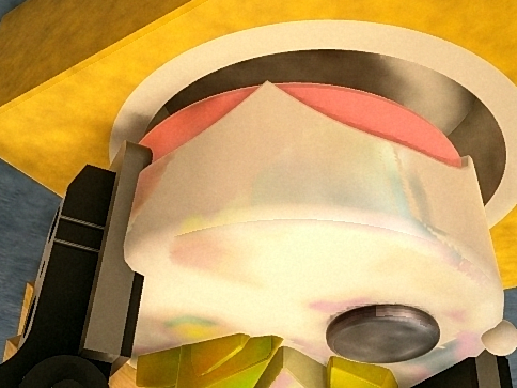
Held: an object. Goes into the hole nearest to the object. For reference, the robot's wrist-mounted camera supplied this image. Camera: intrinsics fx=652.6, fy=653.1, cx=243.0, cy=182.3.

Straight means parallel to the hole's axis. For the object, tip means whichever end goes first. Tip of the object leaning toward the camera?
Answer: No

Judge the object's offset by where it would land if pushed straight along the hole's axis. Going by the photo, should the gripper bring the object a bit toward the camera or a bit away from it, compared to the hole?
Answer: A bit toward the camera, 2 mm.

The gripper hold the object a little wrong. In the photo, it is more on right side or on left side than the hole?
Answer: Left side

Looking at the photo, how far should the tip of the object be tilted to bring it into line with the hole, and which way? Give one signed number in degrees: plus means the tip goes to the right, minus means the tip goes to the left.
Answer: 2°
